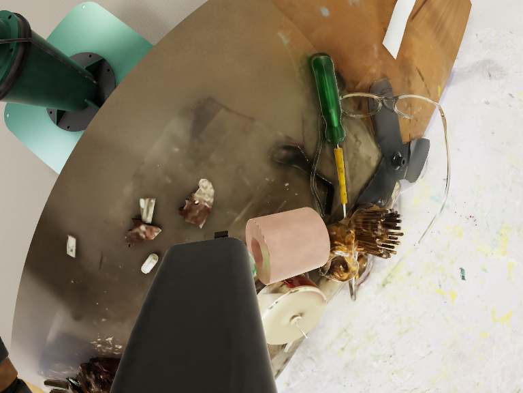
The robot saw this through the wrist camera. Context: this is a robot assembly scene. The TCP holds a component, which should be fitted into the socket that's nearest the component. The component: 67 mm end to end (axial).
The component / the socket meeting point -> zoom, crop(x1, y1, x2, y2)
crop(200, 210, 300, 310)
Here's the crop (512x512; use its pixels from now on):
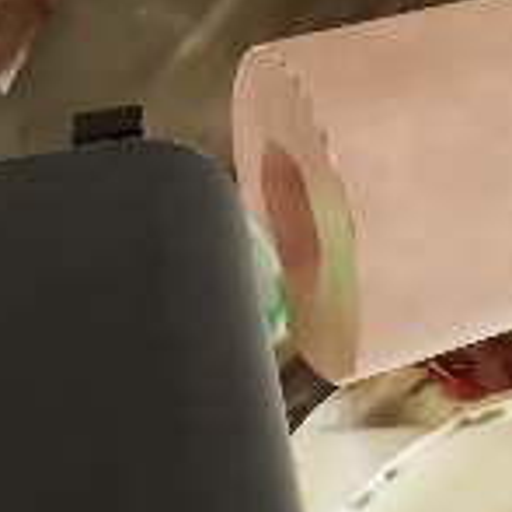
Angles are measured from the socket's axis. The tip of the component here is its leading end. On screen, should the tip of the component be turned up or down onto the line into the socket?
down
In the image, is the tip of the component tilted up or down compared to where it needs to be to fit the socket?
up
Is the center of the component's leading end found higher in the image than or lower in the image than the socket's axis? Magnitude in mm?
lower, 8.0 mm
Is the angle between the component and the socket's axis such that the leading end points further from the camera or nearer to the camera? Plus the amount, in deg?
nearer, 4.3°
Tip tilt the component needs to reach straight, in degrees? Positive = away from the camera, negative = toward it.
+4.3°
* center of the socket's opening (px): (289, 217)
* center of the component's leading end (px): (271, 268)
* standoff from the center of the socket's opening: 6.4 mm
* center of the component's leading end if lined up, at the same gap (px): (256, 225)
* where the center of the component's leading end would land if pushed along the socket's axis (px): (305, 259)
